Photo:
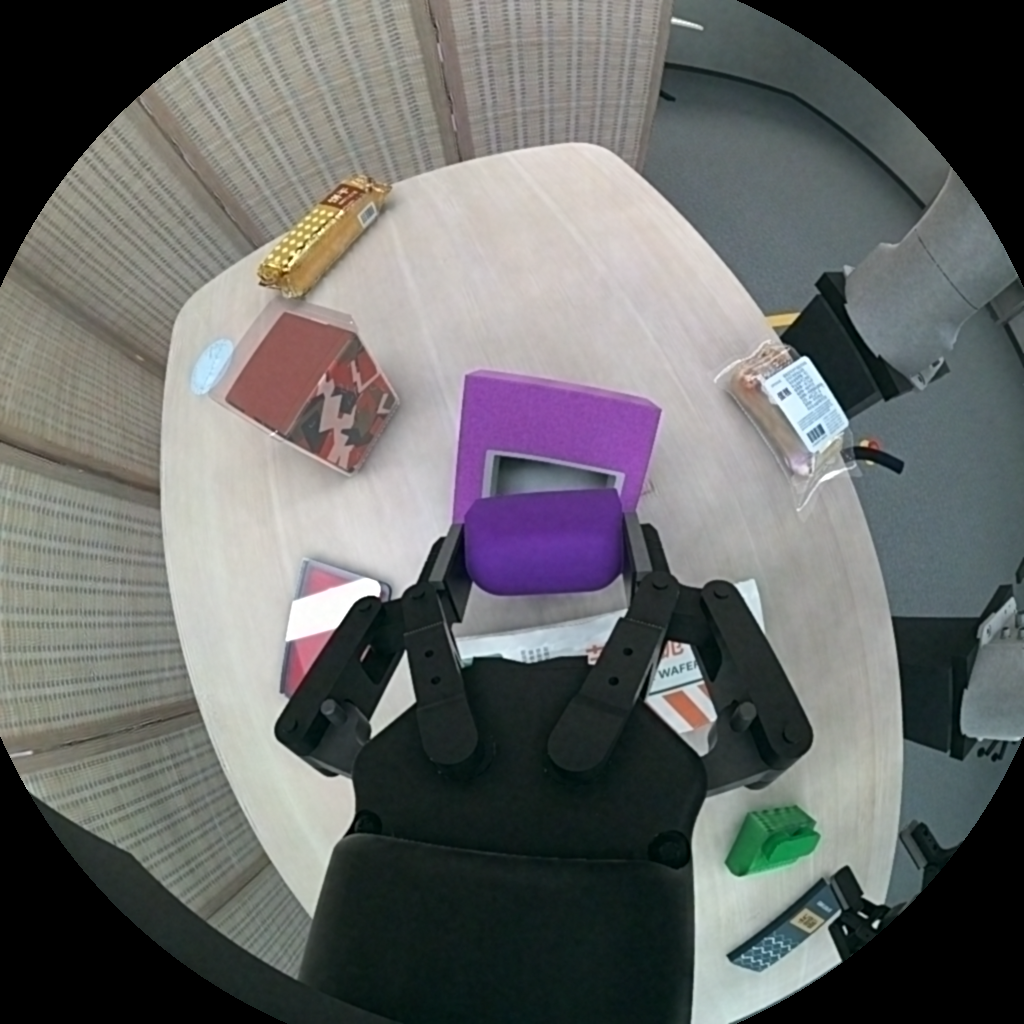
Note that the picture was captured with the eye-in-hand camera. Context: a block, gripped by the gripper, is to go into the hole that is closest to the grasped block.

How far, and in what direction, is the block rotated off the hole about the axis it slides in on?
15.3 degrees counterclockwise
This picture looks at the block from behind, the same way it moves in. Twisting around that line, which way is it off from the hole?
Counterclockwise.
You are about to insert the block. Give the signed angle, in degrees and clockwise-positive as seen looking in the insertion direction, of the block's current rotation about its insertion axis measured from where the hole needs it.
-15.3°
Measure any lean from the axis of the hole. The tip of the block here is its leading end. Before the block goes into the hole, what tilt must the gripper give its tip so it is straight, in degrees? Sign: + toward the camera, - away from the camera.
+2.4°
